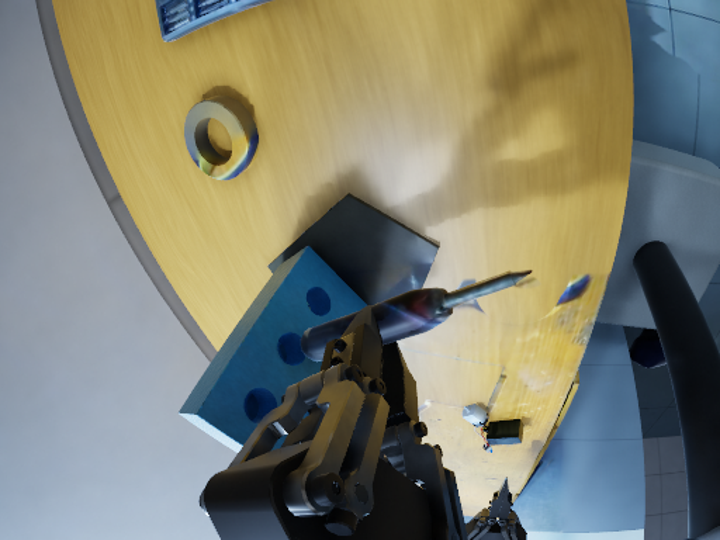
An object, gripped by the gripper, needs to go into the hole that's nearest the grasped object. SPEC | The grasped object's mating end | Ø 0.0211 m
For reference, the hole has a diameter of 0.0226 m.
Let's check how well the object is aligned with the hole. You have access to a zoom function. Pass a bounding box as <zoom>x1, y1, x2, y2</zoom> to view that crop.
<zoom>210, 280, 410, 480</zoom>
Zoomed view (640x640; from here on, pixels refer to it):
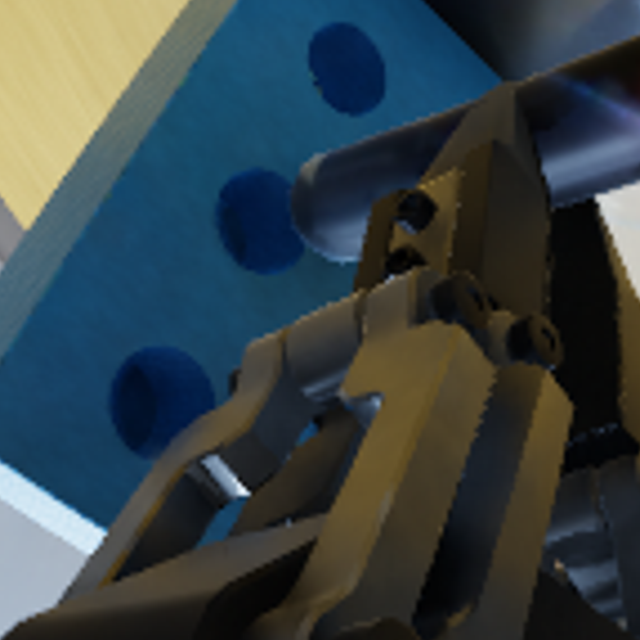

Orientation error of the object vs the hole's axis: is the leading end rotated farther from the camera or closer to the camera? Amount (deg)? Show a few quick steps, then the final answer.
If it were straight, the object would be seen about 38° from end-on
It's seen about 43° from end-on
Its rear end leans 43 - 38 = 5° farther from the camera, so its leading end points closer to the camera
=> Closer, 5 degrees

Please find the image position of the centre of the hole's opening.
[263, 221]

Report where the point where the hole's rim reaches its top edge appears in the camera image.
[246, 168]

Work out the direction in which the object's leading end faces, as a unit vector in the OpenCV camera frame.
[-0.76, 0.35, 0.55]

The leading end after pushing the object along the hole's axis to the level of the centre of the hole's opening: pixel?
[265, 229]

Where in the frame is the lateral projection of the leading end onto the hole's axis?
[318, 203]
